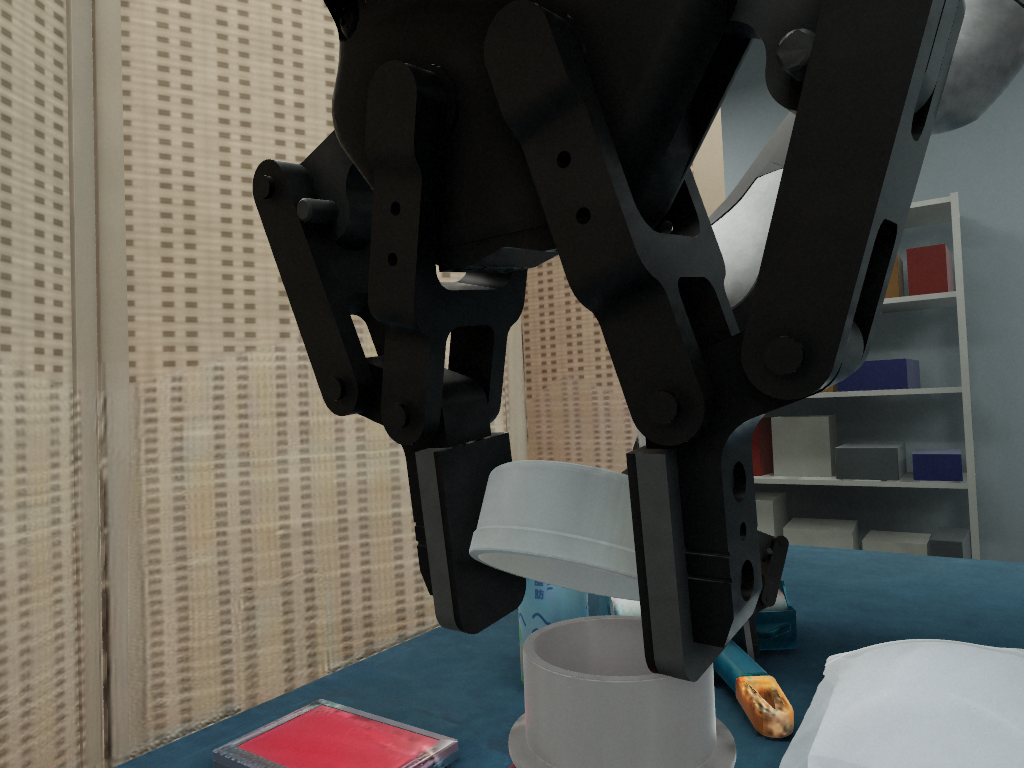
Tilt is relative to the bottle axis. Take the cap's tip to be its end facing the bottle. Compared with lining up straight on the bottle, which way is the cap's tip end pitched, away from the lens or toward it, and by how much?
Toward the lens, 21°
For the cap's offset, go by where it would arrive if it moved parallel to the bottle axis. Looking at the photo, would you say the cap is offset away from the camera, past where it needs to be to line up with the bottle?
Yes
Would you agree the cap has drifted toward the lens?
No
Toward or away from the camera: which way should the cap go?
Toward the camera
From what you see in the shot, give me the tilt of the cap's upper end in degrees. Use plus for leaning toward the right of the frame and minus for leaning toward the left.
13°
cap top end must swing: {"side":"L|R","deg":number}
{"side":"L","deg":13}
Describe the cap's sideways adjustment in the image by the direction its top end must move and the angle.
Left, 13°
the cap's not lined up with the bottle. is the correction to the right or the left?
to the right
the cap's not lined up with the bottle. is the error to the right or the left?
to the left
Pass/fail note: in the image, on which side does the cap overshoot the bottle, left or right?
Left
